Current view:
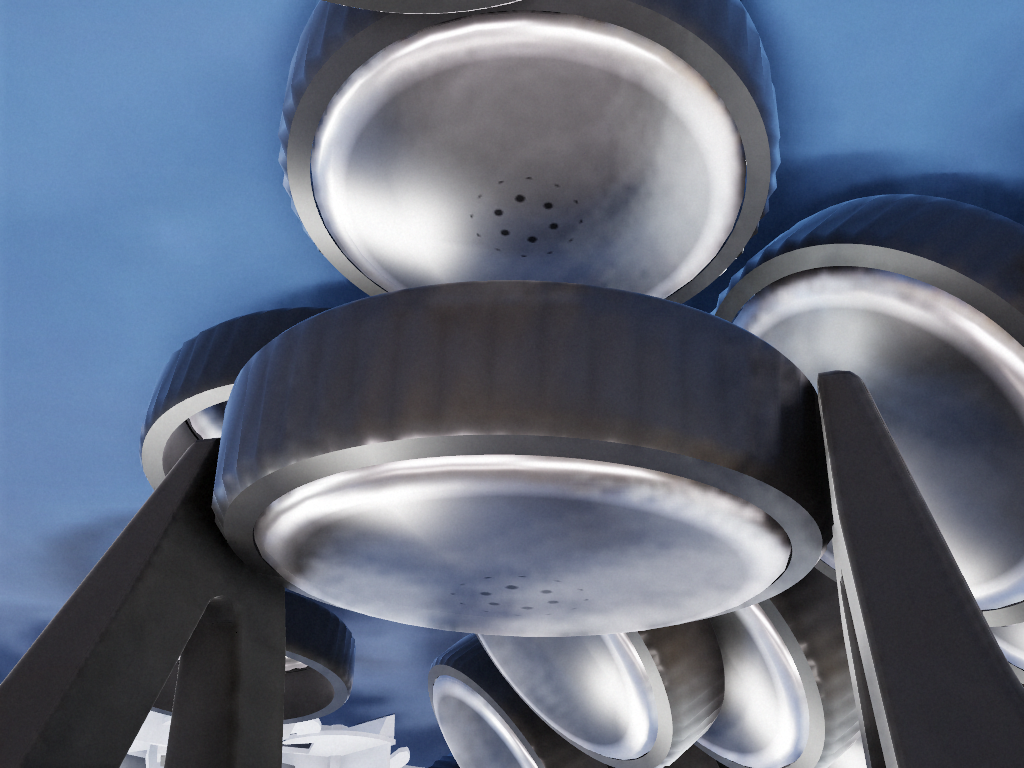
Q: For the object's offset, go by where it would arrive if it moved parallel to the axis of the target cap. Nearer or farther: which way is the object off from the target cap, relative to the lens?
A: Farther
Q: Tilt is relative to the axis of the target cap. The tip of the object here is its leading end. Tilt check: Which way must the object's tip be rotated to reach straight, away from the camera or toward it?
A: The tip must be rotated 8° away from the camera.
